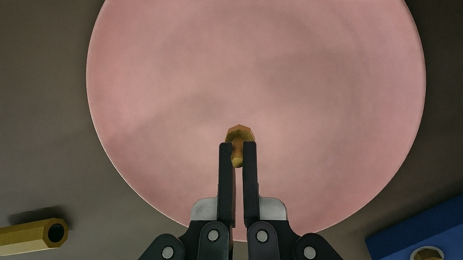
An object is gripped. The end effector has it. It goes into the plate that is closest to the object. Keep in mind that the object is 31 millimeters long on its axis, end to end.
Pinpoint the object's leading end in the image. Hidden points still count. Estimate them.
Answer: (240, 137)
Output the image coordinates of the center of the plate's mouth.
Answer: (242, 117)
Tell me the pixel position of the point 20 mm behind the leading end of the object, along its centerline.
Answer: (238, 152)
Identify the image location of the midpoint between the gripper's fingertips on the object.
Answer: (238, 149)
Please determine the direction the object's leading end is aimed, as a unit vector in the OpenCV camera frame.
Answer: [0.07, -0.35, 0.93]
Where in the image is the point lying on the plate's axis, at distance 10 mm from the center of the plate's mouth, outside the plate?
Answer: (241, 123)
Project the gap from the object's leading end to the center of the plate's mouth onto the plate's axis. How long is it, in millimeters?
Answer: 10.8 mm
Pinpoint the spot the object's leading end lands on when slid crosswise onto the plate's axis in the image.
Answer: (240, 124)
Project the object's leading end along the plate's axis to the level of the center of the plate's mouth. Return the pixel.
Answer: (242, 129)
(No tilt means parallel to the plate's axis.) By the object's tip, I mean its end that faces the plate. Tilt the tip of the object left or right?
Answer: Right
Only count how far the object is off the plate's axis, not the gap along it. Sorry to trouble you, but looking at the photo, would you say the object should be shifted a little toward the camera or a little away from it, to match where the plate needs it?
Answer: toward
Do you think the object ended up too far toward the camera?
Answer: No
